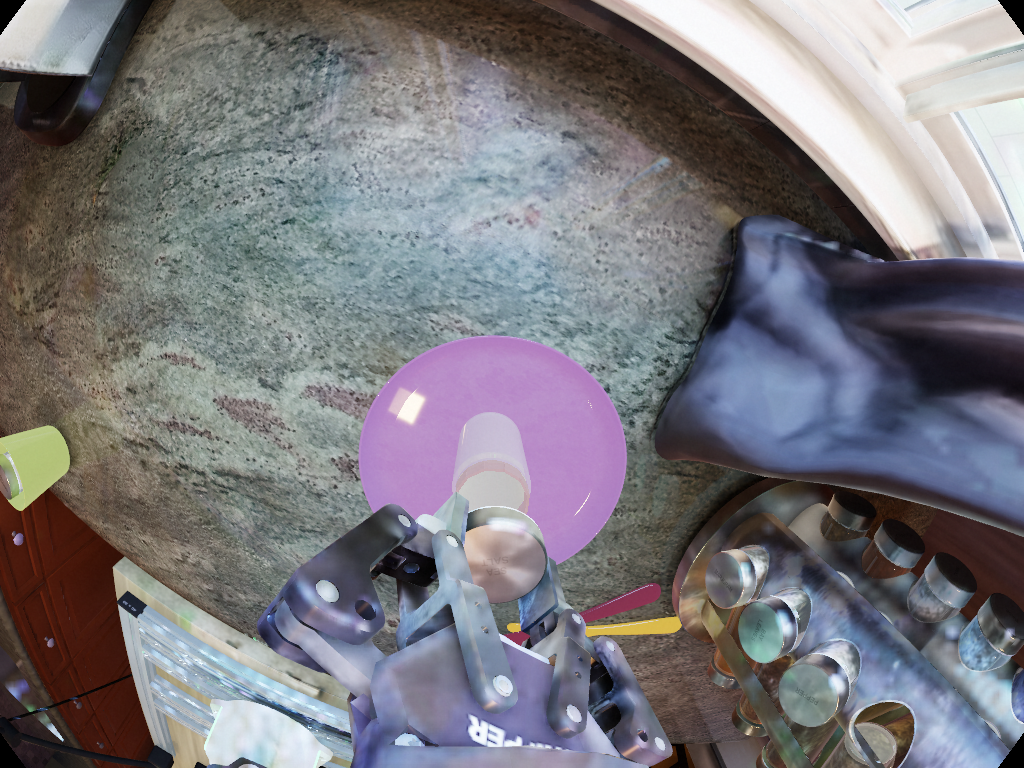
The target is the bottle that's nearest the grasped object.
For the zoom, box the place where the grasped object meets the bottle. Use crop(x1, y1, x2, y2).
crop(410, 420, 610, 620)
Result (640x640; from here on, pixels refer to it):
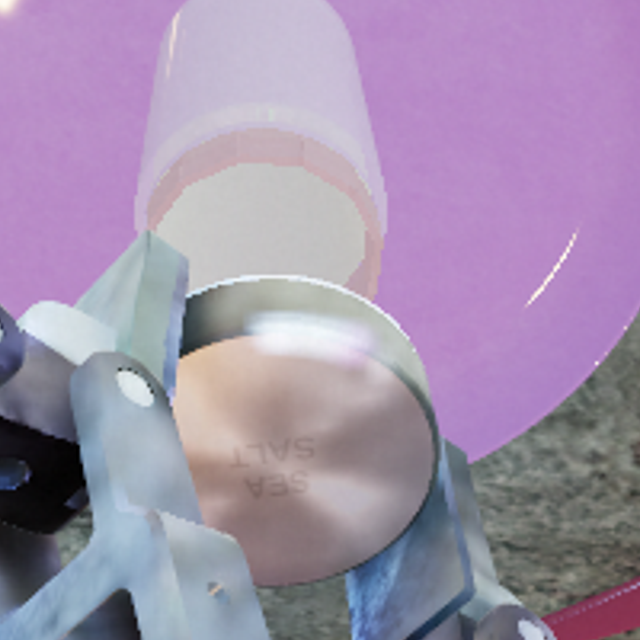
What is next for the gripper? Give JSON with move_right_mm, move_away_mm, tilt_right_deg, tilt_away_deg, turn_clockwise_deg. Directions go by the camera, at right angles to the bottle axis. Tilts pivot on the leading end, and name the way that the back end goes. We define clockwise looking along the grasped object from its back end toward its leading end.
{"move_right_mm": -0.3, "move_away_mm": -6.3, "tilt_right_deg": -1, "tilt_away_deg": 1, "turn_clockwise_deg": 0}
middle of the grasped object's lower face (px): (269, 410)
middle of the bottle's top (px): (262, 262)
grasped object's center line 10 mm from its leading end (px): (272, 451)
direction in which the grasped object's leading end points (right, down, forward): [-0.08, -0.21, 0.97]
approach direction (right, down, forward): [-0.06, -0.23, 0.97]
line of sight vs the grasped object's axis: 34.2°
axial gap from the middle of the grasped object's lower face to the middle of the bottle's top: 32 mm
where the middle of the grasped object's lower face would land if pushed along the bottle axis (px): (265, 295)
